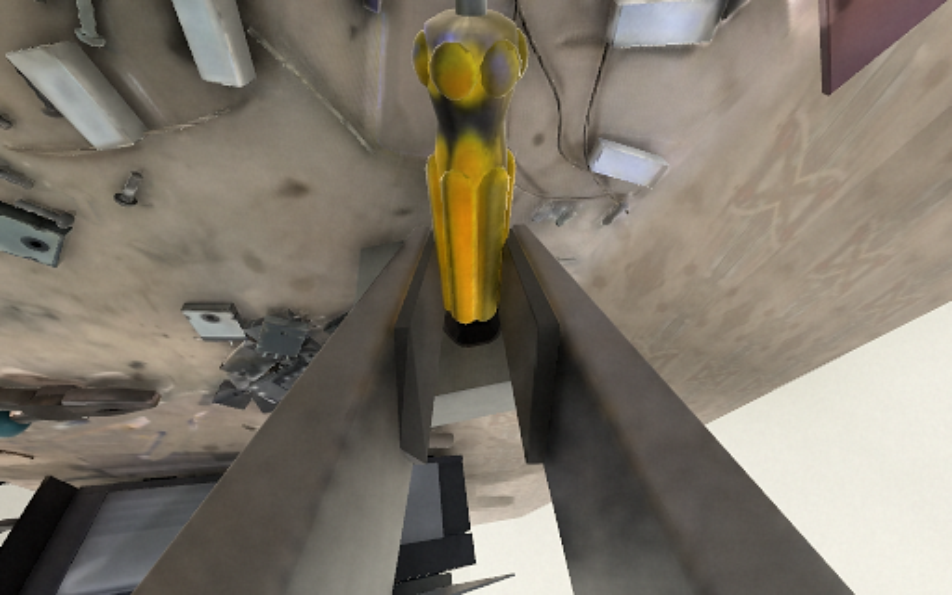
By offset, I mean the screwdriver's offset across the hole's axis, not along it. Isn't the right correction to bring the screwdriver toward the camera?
No
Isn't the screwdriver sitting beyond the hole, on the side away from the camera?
No
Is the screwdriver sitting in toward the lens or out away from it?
in
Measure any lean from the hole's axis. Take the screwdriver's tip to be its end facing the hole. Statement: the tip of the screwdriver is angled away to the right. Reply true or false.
false
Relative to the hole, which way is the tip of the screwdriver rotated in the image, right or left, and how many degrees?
Left, 6 degrees
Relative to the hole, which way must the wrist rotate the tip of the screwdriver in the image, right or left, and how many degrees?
Right, 6 degrees
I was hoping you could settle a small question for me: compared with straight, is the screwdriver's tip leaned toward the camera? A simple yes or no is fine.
No
